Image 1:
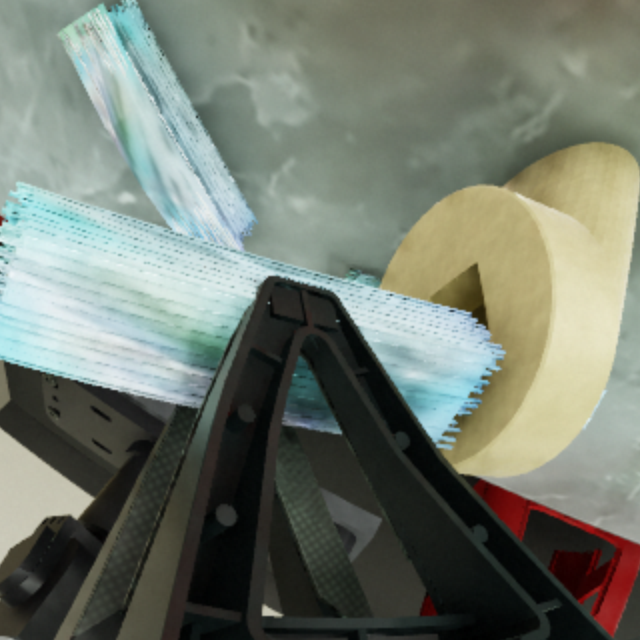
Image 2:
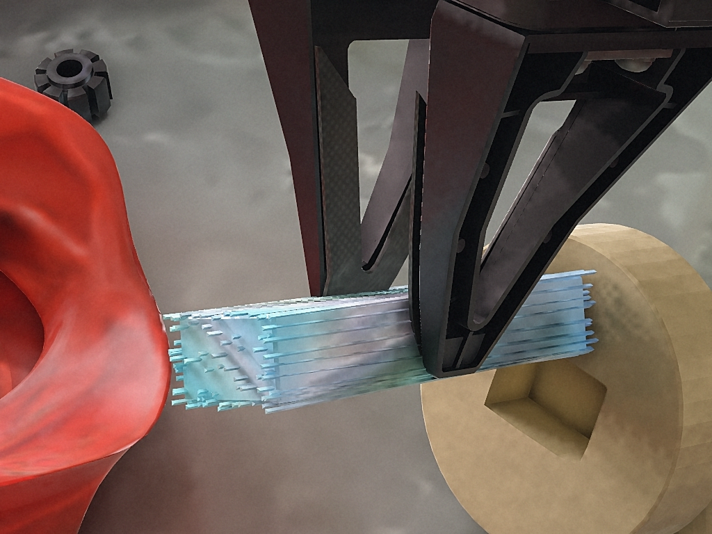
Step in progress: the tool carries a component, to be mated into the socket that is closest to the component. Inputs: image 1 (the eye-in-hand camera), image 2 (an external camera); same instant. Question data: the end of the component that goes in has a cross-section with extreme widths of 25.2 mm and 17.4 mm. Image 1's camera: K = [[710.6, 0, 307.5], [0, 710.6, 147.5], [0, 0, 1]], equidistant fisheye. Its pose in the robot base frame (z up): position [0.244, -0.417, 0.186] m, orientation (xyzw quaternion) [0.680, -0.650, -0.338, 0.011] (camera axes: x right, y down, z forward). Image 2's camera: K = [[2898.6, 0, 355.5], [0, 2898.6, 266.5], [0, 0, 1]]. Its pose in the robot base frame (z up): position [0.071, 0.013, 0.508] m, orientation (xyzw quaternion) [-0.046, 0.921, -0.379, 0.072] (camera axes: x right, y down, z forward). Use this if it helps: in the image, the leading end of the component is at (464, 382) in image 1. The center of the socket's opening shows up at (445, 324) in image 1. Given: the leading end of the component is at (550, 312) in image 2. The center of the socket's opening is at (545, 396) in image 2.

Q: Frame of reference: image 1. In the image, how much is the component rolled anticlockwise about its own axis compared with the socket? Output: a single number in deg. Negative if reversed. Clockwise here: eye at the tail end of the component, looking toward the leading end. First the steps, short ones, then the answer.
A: Across its leading end, its midline runs from (435, 425) to (493, 335)
Matched to the socket, that would run from (428, 403) to (503, 358)
So it's rolled about 29° anticlockwise
Final answer: 29
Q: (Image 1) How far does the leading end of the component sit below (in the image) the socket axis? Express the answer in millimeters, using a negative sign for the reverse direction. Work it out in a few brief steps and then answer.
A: Leading end at (464, 382), socket at (445, 324)
Gap along the axis ≈ 1.3 mm
Pushed straight in, it lands at (468, 383)
Its miss has a component of 52.1 px toward the bottom of the picture
Scale that way ≈ 4.44 px/mm
Offset = 52.1 / 4.44 = 11.7 mm
Final answer: 11.7
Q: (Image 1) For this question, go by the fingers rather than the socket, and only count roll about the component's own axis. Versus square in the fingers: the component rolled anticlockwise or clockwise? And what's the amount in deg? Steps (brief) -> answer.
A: Across its leading end, its midline runs from (435, 425) to (493, 335)
Square in the fingers, that would run from (429, 407) to (502, 353)
So it's rolled about 24° anticlockwise
Final answer: anticlockwise, 24 deg
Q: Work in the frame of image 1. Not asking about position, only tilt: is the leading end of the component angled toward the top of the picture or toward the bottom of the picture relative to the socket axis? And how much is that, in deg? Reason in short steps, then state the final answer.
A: Leading end at (464, 382)
50 mm back along its center line: (252, 337)
If it were straight, that would be at (253, 335)
The difference has a component of 3.2 px toward the bottom of the picture
At about 5.46 px/mm, that's 3.2 / 5.46 = 0.6 mm
Its tail end leans asin(0.6 / 50) = 1° that way, so its leading end points toward the top of the picture
Final answer: up, 1 deg
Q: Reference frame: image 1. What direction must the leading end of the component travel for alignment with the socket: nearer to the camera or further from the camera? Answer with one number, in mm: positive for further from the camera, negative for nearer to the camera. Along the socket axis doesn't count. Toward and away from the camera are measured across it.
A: 13.4
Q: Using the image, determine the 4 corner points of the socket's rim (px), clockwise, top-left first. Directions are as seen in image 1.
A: (406, 314), (477, 260), (491, 335), (414, 384)
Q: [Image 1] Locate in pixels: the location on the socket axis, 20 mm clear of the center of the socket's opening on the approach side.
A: (374, 305)
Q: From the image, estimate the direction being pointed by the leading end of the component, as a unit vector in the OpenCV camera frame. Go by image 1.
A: [0.87, 0.32, 0.38]
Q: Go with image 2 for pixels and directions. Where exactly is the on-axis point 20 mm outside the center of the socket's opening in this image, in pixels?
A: (483, 407)
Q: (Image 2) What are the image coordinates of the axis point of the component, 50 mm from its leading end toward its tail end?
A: (391, 335)
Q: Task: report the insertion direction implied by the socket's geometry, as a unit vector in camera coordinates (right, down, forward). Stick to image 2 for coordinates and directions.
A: [0.67, -0.08, 0.74]
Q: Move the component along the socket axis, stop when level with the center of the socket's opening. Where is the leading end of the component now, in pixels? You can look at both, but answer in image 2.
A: (554, 312)
